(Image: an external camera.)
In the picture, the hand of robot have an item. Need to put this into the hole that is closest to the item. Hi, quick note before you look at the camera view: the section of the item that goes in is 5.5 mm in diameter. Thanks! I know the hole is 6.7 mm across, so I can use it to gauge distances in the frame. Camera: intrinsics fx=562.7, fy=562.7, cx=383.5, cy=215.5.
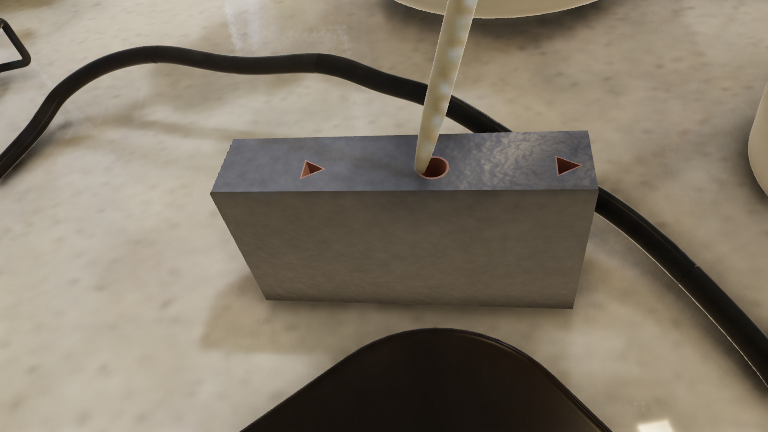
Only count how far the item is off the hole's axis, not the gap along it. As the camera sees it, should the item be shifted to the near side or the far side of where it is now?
the far side
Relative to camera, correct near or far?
Far
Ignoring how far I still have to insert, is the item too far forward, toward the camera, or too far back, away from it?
It's too far forward.
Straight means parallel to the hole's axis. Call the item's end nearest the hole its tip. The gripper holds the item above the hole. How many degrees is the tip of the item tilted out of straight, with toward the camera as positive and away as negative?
+12°
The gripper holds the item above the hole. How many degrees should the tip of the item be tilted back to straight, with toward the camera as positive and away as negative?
-12°
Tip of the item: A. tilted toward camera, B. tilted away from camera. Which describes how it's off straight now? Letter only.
A
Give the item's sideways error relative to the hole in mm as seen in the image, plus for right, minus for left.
-3.3 mm
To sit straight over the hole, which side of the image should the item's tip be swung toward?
Right
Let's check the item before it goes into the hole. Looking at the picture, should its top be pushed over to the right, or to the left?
Left
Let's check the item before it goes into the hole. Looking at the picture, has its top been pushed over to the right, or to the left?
Right
